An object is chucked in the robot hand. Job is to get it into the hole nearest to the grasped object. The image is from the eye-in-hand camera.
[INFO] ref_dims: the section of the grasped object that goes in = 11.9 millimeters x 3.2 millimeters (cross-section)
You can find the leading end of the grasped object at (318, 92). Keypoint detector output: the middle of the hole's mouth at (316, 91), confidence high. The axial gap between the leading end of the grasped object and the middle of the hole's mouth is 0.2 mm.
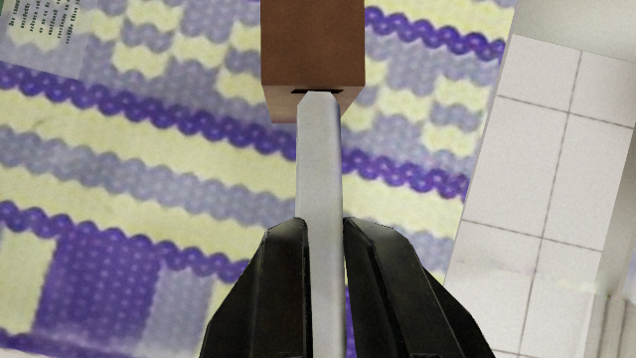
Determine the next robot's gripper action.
Turn the object 5° counterclockwise, as seen from its back end. Then slide it straight in.
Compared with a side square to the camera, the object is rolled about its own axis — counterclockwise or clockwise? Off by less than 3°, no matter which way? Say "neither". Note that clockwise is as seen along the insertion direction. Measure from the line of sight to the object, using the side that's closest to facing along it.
clockwise
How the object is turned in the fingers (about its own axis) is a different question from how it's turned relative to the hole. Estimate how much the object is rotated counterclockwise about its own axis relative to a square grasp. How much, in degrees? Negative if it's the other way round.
-6
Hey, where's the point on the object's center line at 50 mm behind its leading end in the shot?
(319, 287)
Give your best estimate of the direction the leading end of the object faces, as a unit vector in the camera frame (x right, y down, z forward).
[-0.01, -1.00, 0.02]
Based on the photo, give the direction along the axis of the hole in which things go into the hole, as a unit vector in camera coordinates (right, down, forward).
[-0.01, -1.00, 0.02]
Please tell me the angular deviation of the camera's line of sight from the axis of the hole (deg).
76°
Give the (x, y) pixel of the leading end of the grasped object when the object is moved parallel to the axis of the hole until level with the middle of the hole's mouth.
(318, 91)
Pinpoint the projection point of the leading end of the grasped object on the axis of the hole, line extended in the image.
(316, 92)
